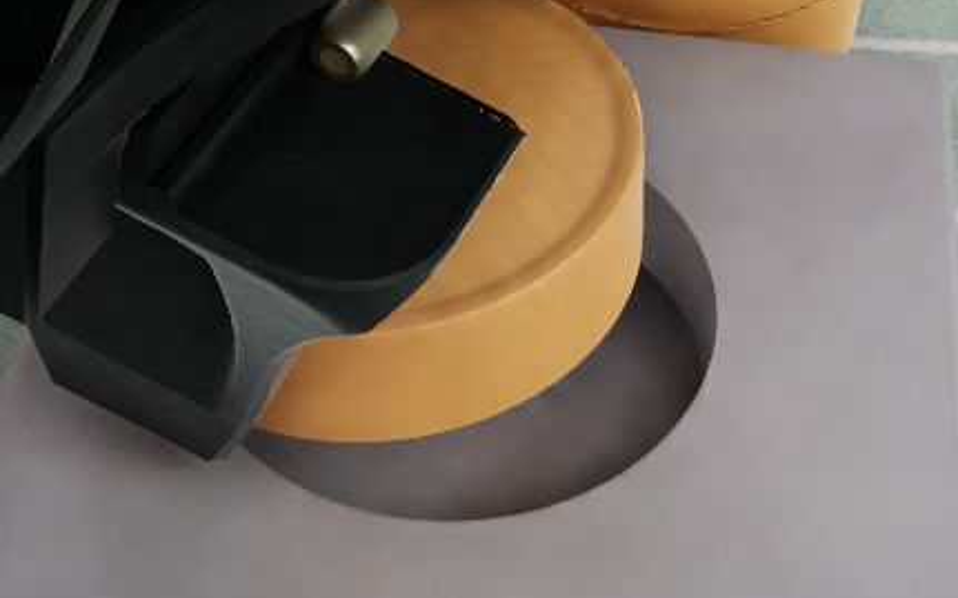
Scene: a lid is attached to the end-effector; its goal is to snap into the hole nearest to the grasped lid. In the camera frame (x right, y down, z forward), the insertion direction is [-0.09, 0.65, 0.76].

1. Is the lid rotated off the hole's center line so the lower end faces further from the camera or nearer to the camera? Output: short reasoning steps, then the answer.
If it were straight, the lid would be seen about 42° from end-on
It's seen about 44° from end-on
Its top leans 44 - 42 = 2° further from the camera, so its lower end points nearer to the camera
Answer: Nearer

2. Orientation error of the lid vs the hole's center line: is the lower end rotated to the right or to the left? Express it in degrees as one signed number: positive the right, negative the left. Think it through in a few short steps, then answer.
Lower end at (384, 236)
10 mm back along its center line: (375, 176)
If it were straight, that would be at (380, 178)
The difference has a component of 5.1 px to the left
At about 8.84 px/mm, that's 5.1 / 8.84 = 0.6 mm
Its top leans asin(0.6 / 10) = 3° that way, so its lower end points to the right
Answer: 3

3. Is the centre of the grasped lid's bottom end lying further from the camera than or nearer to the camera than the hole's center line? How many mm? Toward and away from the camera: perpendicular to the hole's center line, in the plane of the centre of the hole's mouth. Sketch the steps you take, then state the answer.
Lower end at (384, 236), hole at (457, 300)
Gap along the axis ≈ 5.1 mm
Pushed straight in, it lands at (386, 265)
Its miss has a component of 38.9 px further from the camera
Scale that way ≈ 6.27 px/mm
Offset = 38.9 / 6.27 = 6.2 mm
Answer: Further, 6.2 mm

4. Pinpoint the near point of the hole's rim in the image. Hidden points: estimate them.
(470, 521)

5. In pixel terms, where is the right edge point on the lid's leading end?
(640, 216)

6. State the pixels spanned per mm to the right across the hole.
8.4

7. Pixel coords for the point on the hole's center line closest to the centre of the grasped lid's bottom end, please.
(456, 273)
